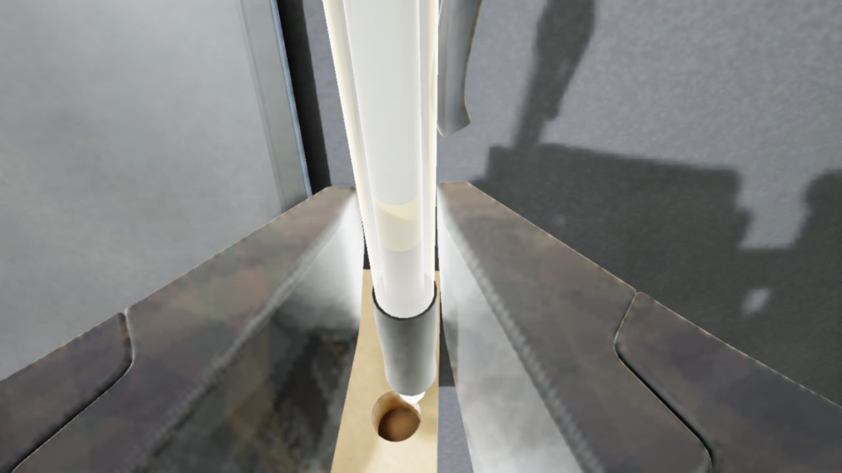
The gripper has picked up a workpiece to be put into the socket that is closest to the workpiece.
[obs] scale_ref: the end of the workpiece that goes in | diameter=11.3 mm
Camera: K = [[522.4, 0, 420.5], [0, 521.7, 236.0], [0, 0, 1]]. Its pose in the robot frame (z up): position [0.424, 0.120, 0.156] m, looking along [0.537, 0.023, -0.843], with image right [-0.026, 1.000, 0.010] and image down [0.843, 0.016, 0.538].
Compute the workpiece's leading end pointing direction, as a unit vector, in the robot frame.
[0.92, 0.04, -0.39]
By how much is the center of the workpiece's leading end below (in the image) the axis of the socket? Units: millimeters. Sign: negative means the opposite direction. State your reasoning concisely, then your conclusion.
Leading end at [412, 396], socket at [396, 415]
Gap along the axis ≈ 6.0 mm
Pushed straight in, it lands at [413, 401]
Its miss has a component of 13.7 px toward the top of the picture
Scale that way ≈ 3.95 px/mm
Offset = 13.7 / 3.95 = 3.5 mm
Answer: -3.5
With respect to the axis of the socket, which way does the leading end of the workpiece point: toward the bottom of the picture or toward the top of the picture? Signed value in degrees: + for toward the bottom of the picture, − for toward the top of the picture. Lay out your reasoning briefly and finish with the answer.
Leading end at [412, 396]
50 mm back along its center line: [405, 305]
If it were straight, that would be at [404, 326]
The difference has a component of 21.1 px toward the top of the picture
At about 5.47 px/mm, that's 21.1 / 5.47 = 3.9 mm
Its rear end leans asin(3.9 / 50) = 4° that way, so its leading end points toward the bottom of the picture
Answer: 4
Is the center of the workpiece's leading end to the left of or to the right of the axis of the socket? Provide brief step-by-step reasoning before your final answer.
Leading end at [412, 396], socket at [396, 415]
Gap along the axis ≈ 6.0 mm
Pushed straight in, it lands at [413, 401]
Its miss has a component of 17.1 px to the right
Scale that way ≈ 3.83 px/mm
Offset = 17.1 / 3.83 = 4.5 mm
Answer: right
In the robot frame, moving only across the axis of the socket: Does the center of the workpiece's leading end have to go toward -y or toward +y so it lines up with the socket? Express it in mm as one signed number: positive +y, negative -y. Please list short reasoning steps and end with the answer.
Move to the right ≈ -4.5 mm, along [-0.04, 1.00, 0.02]
Move toward the bottom of the picture ≈ 3.5 mm, along [0.46, 0.00, 0.89]
y: -4.5 × 1.0 + 3.5 × 0.0 = -4.5 mm
Answer: -4.5
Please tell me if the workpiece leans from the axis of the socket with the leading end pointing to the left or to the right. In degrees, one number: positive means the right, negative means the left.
0
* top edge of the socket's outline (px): [396, 390]
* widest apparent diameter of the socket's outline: 52 px
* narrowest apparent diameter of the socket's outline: 49 px
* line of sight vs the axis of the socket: 12 degrees
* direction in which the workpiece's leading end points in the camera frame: [0.01, 0.57, 0.82]
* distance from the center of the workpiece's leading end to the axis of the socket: 5.7 mm
